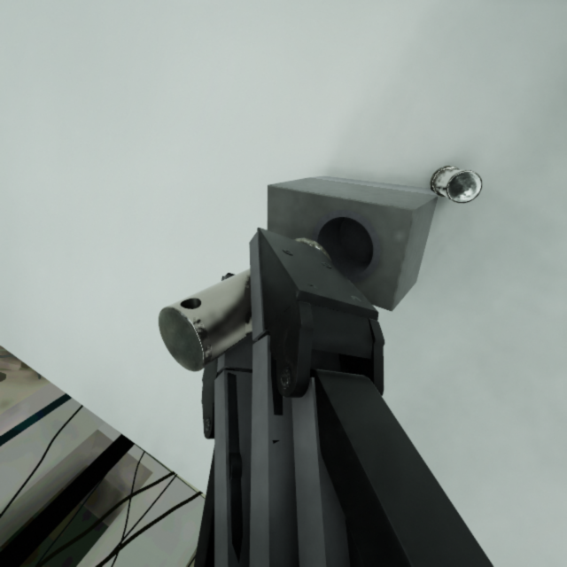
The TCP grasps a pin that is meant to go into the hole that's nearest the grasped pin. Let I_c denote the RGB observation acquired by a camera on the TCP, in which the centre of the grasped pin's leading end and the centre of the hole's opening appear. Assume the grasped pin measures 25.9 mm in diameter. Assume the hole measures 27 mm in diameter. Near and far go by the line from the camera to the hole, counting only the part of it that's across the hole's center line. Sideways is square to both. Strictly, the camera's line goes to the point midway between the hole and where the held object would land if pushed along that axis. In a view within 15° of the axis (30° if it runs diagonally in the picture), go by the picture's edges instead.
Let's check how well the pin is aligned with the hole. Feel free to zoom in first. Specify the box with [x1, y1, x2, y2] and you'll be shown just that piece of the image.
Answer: [130, 190, 420, 480]
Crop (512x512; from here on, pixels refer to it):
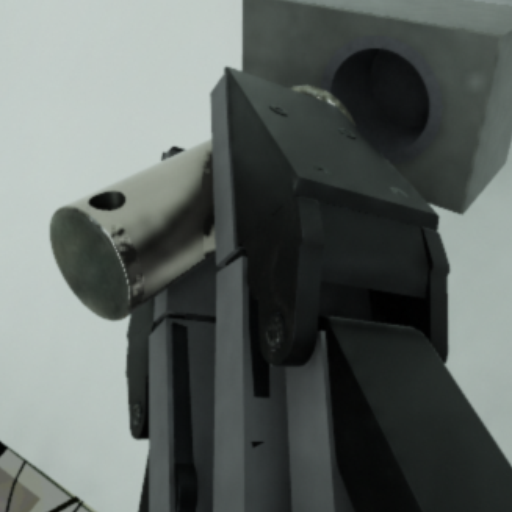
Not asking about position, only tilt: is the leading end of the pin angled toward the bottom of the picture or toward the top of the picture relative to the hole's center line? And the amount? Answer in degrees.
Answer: 0°
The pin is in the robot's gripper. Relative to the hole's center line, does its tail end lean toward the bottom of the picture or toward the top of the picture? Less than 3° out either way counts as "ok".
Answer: ok
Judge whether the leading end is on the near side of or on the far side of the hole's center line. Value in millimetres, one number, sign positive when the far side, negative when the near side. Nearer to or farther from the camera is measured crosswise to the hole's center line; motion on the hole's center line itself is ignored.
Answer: 9.2
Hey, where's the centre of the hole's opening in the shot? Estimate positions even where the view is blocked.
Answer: (377, 102)
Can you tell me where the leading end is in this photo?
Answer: (314, 136)
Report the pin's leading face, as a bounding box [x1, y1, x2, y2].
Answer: [270, 84, 362, 186]
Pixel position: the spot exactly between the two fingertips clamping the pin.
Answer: (247, 143)
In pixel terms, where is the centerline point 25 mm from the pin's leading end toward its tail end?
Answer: (248, 174)
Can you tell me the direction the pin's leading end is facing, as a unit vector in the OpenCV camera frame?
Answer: [0.60, -0.34, 0.73]
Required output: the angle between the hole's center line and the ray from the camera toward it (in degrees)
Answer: 31
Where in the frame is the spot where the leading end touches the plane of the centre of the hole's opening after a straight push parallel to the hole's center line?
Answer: (349, 116)
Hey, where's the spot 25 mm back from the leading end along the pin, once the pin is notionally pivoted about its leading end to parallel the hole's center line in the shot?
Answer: (248, 174)
